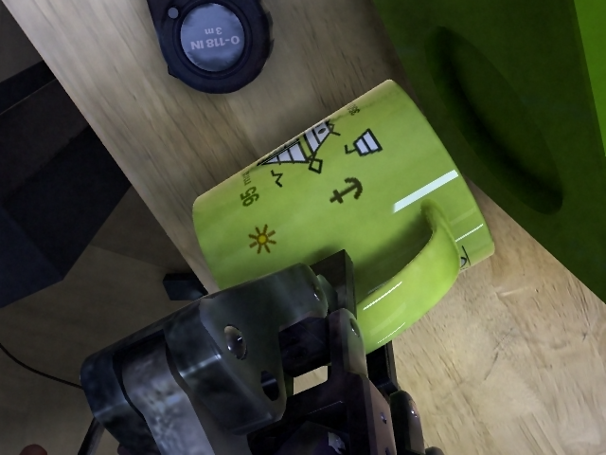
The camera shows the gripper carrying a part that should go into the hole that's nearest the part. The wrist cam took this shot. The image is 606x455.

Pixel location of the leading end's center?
(440,166)

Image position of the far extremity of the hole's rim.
(465,139)

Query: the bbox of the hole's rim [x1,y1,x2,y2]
[424, 25, 562, 214]

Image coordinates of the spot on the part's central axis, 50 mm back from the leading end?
(337,227)

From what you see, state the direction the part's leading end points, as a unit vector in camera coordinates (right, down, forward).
[0.85, -0.51, -0.14]

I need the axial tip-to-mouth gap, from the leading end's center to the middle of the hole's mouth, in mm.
21.9 mm

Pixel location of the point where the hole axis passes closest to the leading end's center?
(440,155)

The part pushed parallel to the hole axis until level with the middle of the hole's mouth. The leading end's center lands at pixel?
(485,136)

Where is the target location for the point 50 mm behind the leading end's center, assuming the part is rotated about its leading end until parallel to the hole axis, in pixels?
(340,232)

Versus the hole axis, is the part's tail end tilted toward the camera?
no

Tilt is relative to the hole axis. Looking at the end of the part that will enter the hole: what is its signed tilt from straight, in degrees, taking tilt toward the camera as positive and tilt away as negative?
4°

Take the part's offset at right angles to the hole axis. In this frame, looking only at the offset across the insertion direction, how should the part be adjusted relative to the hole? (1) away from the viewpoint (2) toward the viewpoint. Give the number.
2

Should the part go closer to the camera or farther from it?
Closer

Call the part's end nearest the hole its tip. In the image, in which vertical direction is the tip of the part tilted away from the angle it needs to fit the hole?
Down

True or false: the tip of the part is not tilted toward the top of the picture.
True

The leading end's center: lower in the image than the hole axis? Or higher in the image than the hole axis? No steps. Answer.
lower

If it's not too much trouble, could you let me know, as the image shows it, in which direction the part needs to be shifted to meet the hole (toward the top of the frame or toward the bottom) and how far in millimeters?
Toward the top of the frame, 3.8 mm
